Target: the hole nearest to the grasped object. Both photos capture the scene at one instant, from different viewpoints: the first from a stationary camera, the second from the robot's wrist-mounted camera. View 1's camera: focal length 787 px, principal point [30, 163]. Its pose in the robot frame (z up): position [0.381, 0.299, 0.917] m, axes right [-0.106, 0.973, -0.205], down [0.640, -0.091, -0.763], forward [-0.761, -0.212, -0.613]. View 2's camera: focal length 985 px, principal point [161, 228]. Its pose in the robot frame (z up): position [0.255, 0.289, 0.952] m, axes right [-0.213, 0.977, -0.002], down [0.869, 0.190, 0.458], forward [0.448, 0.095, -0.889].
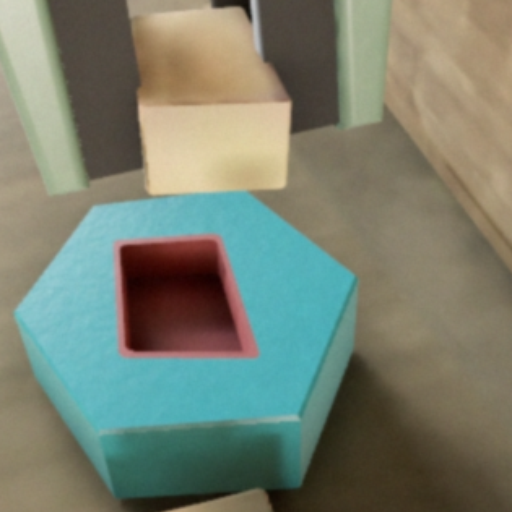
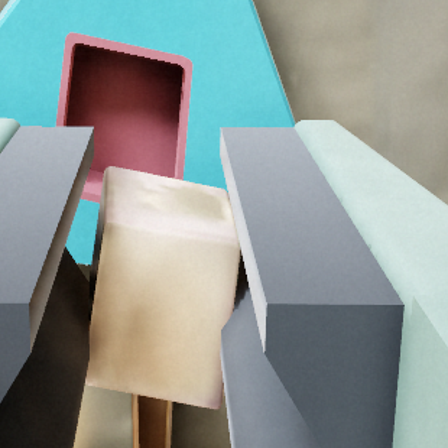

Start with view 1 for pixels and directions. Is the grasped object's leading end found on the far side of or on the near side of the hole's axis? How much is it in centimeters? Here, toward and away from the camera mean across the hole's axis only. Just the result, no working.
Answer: near side, 0.23 cm

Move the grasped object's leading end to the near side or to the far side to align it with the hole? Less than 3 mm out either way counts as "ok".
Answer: ok

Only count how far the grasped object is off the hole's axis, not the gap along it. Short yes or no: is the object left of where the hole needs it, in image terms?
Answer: No

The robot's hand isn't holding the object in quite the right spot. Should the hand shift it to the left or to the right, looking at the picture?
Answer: It should shift it to the left.
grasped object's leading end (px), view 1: [205, 141]
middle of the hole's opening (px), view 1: [179, 293]
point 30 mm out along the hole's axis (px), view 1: [157, 130]
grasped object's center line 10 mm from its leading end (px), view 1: [198, 70]
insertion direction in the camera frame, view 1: [0.20, 0.76, 0.61]
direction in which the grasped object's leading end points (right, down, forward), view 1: [0.21, 0.77, 0.61]
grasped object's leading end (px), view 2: [161, 259]
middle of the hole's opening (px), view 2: [125, 131]
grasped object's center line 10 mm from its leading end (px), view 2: [160, 307]
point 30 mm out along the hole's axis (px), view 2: [115, 235]
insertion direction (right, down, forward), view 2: [0.00, -0.46, 0.89]
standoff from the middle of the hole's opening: 2.93 cm
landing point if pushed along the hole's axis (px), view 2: [161, 154]
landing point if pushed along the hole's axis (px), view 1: [219, 303]
